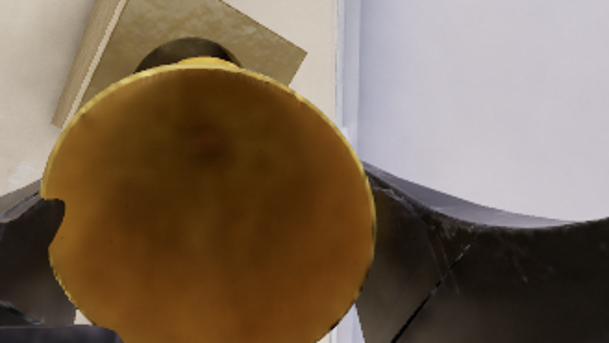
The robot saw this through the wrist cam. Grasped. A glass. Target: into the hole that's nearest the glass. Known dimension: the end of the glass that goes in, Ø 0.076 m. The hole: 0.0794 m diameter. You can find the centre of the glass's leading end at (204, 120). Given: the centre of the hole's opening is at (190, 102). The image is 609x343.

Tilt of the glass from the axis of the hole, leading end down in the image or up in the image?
down

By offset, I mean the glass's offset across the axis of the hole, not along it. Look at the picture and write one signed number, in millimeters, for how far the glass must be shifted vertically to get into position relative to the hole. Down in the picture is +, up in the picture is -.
-8 mm

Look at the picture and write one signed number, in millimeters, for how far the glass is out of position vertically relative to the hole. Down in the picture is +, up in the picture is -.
+8 mm

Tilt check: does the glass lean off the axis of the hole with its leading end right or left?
right

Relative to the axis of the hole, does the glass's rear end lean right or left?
left

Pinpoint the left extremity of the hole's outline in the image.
(126, 106)

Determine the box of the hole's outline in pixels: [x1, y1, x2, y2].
[126, 37, 250, 160]

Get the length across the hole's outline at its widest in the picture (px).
126

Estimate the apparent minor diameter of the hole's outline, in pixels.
120

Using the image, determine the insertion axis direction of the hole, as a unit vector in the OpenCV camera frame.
[-0.26, -0.37, 0.89]

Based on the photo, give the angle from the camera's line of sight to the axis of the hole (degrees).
19.2

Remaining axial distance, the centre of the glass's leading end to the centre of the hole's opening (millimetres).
Unclear from this far: roughly 0 to 19 mm. A closer look would help.

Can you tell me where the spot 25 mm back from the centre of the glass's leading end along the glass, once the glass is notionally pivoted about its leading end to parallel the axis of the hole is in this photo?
(214, 133)

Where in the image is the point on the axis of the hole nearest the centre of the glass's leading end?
(195, 107)

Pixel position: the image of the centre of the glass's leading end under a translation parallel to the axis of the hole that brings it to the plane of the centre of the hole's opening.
(199, 114)
